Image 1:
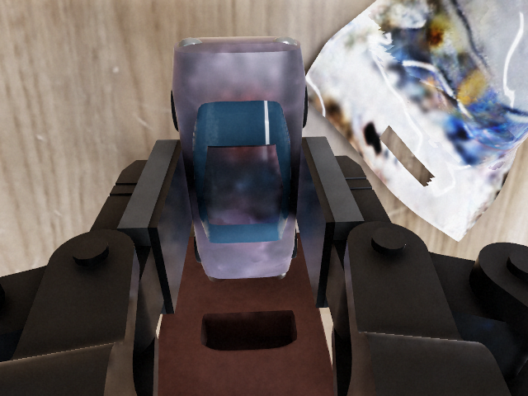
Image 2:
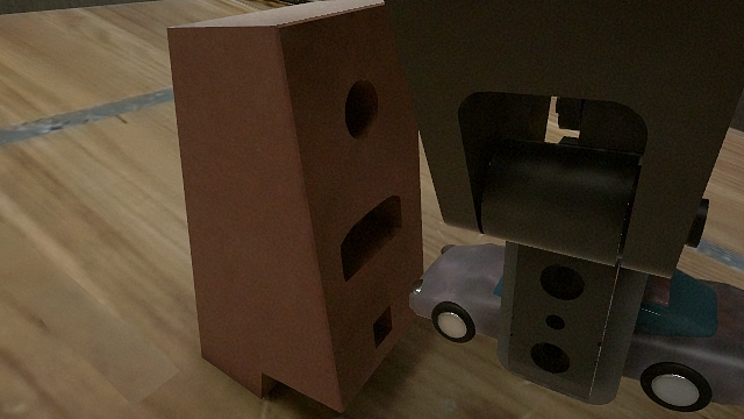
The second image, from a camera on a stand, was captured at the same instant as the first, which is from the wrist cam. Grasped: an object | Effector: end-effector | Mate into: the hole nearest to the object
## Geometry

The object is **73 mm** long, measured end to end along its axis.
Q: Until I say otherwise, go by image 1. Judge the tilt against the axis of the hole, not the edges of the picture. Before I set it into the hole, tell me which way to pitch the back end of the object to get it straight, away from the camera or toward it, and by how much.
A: Away from the camera by 4°
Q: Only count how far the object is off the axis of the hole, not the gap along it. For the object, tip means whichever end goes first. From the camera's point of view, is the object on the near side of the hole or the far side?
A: The far side.
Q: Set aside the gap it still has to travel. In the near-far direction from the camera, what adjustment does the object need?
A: Move it nearer the camera.
